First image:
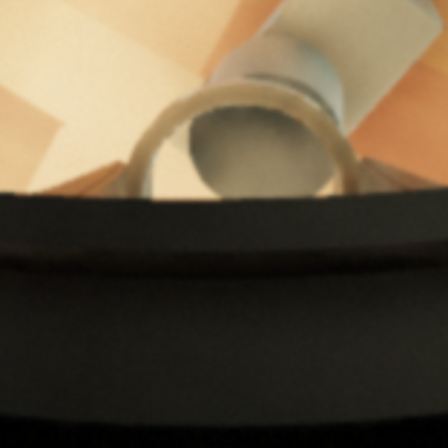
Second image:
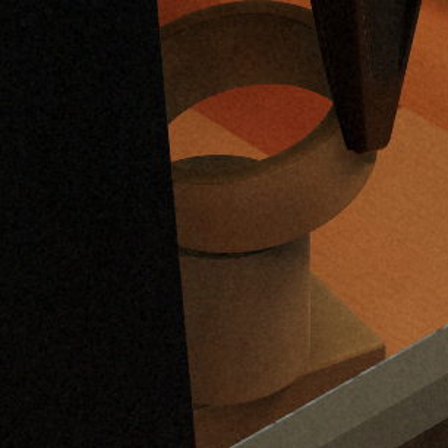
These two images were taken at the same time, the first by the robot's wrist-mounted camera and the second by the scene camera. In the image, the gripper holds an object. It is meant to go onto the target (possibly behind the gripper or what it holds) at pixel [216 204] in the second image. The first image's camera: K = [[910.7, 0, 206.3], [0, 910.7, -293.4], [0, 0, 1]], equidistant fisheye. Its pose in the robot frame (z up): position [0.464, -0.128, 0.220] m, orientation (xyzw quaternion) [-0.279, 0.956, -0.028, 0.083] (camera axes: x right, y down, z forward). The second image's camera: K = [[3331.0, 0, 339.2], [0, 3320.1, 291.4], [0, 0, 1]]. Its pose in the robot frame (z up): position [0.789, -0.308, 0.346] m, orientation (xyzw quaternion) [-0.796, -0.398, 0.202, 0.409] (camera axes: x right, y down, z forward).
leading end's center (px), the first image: (243, 184)
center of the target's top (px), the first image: (264, 145)
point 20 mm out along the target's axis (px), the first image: (254, 188)
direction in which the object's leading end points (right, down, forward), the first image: [0.04, 0.34, 0.94]
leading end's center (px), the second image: (250, 159)
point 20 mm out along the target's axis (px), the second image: (213, 94)
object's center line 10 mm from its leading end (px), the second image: (237, 113)
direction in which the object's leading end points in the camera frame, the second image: [0.17, 0.67, 0.72]
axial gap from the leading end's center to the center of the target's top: 5.4 mm
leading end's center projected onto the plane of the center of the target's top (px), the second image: (250, 188)
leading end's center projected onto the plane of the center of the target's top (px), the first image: (246, 172)

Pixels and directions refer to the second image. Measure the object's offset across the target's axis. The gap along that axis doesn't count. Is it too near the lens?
No

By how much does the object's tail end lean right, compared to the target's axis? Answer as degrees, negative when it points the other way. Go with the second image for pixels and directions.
-11

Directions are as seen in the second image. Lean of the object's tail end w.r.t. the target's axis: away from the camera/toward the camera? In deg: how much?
11° toward

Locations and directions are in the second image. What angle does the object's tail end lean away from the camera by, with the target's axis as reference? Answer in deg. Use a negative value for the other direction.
-11

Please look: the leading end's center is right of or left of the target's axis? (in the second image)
right

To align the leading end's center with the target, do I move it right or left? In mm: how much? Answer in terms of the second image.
5.4 mm left
